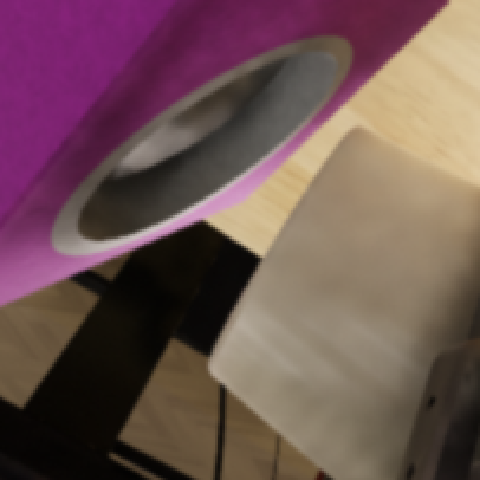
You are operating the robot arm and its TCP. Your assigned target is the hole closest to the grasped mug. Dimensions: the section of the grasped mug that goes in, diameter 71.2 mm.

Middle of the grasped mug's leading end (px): [288, 237]
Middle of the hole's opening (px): [223, 148]
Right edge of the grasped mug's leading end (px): [355, 127]
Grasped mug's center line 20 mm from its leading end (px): [354, 279]
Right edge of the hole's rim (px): [337, 68]
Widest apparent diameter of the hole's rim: 309 px
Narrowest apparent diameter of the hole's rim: 86 px
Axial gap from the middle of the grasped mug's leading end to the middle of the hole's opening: 26.7 mm
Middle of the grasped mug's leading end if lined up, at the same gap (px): [284, 235]
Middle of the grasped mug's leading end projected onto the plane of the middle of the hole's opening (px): [231, 155]
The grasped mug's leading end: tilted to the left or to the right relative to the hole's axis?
Left
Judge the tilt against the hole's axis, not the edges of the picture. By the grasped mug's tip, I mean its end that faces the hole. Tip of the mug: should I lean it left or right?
Right.
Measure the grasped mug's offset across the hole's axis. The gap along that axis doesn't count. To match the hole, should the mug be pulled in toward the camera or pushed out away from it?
Pulled in
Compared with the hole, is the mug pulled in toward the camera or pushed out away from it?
Pushed out
